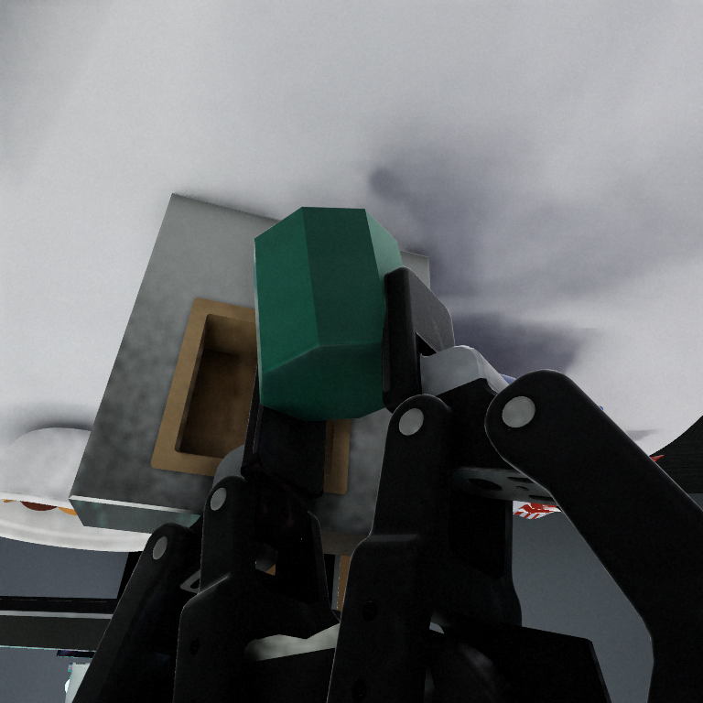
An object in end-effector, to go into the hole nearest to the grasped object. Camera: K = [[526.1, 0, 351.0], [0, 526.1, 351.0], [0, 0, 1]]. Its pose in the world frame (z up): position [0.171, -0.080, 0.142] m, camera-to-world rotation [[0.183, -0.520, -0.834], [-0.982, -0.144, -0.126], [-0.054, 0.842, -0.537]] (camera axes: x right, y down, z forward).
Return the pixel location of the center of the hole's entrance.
(266, 390)

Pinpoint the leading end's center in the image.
(323, 356)

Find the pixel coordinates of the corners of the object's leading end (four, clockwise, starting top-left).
(285, 299), (346, 299), (365, 419), (296, 423)

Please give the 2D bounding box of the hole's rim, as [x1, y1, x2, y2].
[173, 313, 340, 474]

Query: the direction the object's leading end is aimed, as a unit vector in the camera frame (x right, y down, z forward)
[-0.17, 0.53, 0.83]

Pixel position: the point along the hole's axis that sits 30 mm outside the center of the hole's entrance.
(284, 336)

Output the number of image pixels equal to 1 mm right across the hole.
3.4

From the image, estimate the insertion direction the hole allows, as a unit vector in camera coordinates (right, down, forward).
[-0.28, 0.50, 0.82]

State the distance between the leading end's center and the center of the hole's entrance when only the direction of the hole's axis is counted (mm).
16.6 mm

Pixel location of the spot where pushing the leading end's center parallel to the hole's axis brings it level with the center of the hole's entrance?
(309, 383)

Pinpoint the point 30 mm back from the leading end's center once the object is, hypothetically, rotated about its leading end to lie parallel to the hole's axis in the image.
(354, 292)

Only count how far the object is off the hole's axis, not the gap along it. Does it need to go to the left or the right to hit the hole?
left

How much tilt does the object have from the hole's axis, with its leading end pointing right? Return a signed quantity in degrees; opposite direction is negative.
7

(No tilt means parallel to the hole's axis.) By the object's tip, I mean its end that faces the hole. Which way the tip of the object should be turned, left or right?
It should be turned to the left.

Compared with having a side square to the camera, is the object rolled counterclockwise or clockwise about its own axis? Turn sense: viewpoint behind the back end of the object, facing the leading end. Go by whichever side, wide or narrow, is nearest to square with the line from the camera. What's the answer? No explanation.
Counterclockwise

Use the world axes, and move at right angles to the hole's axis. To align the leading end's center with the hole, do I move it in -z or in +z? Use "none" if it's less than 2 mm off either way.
+z

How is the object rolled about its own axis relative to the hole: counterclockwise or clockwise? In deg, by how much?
Counterclockwise, 11°

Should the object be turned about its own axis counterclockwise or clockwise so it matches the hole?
Clockwise

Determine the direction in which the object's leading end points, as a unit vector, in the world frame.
[-1.00, -0.01, 0.01]

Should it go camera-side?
Yes.

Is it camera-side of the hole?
No.

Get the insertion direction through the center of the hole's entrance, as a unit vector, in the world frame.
[-0.99, 0.10, 0.00]
